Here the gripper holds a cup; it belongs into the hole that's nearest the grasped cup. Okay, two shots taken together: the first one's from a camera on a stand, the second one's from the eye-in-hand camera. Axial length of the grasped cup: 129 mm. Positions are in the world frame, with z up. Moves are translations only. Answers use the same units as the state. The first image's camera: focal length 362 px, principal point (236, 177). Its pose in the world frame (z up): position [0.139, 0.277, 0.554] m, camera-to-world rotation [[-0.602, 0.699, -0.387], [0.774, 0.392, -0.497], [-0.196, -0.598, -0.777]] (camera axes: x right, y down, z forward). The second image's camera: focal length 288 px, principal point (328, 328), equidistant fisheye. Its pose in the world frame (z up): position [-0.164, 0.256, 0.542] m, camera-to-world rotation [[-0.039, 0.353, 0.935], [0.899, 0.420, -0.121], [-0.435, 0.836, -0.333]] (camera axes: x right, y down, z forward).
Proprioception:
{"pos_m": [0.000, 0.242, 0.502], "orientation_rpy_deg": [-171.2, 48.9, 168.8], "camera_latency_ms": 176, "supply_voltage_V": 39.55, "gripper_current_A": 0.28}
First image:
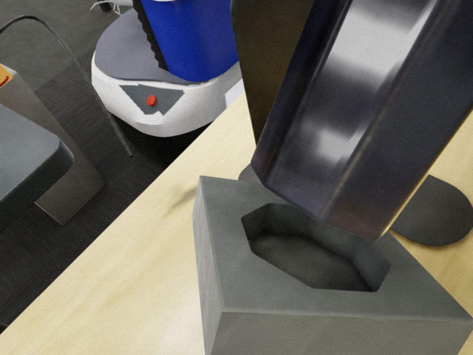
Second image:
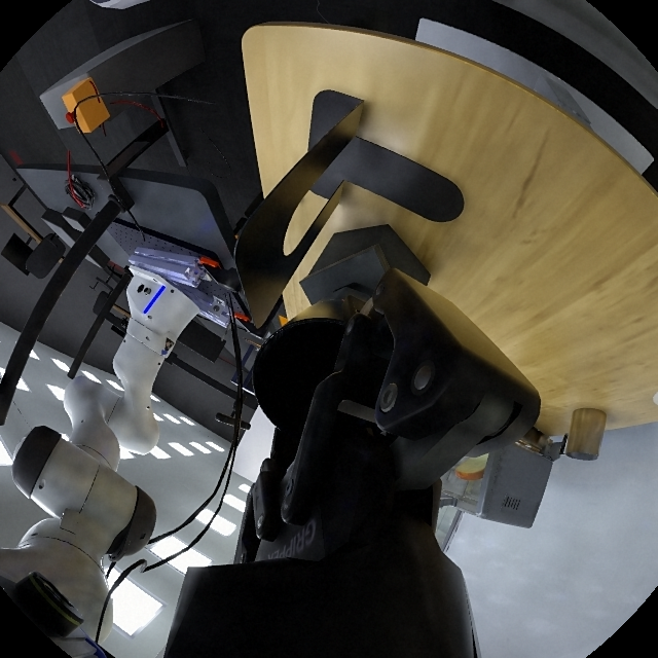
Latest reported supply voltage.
39.55 V
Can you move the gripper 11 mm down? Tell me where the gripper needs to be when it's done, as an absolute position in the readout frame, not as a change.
[0.000, 0.242, 0.491]
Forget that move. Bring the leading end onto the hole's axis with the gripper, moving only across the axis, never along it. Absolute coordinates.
[0.000, 0.247, 0.502]
